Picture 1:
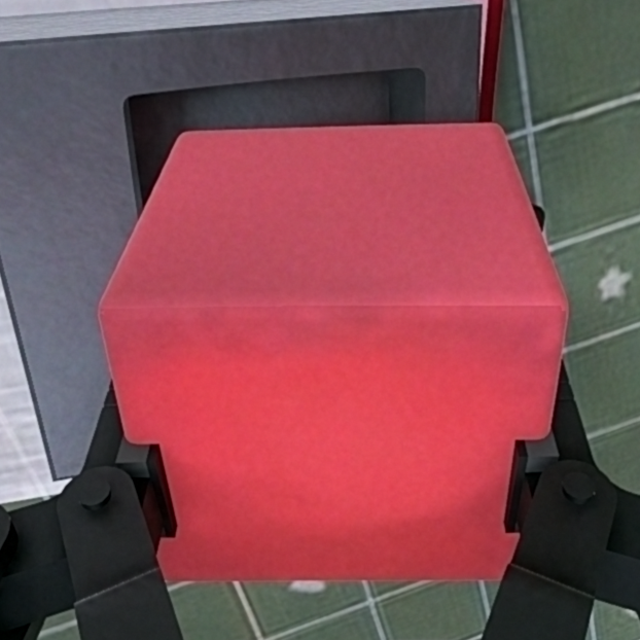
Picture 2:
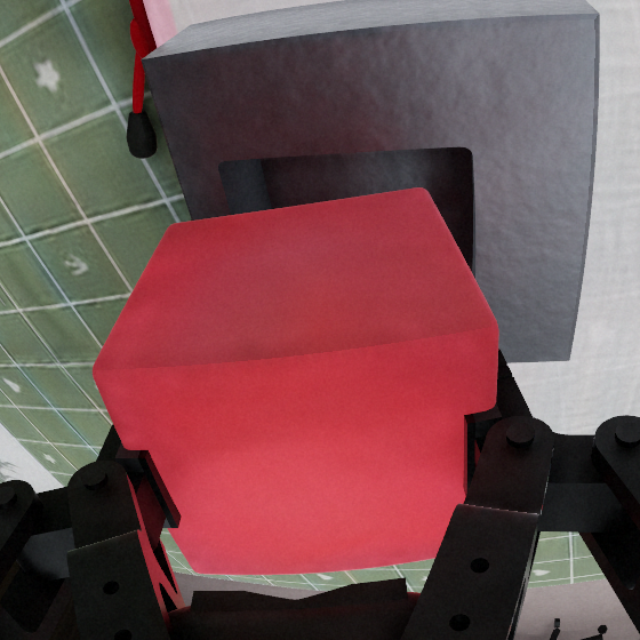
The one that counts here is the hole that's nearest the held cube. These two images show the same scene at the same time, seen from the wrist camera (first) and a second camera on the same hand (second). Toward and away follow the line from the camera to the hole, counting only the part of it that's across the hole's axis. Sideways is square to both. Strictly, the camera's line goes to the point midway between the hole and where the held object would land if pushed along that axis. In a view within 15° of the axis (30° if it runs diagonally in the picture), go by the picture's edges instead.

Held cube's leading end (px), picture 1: [339, 253]
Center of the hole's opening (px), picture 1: [287, 218]
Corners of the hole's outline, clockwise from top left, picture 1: [116, 94], [425, 65], [424, 318], [160, 360]
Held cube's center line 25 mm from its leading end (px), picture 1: [339, 318]
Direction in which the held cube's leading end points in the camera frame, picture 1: [0.00, -0.56, 0.83]
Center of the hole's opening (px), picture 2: [355, 257]
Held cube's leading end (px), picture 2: [313, 311]
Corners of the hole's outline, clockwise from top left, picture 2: [215, 161], [472, 145], [475, 338], [268, 336]
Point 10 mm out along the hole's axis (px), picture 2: [350, 276]
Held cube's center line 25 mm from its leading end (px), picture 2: [314, 364]
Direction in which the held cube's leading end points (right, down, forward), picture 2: [0.02, -0.38, 0.93]
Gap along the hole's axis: 25.8 mm
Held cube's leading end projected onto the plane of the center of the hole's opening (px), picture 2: [329, 258]
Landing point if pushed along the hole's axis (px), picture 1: [318, 214]

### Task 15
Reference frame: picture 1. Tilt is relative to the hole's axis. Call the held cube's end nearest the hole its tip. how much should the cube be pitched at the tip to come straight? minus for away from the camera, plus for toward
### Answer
-3.3°

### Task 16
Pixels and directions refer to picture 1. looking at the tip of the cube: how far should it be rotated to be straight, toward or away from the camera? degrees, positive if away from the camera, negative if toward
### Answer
+3.3°

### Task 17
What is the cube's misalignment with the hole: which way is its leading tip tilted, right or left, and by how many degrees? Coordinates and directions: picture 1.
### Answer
Right, 15.8 degrees
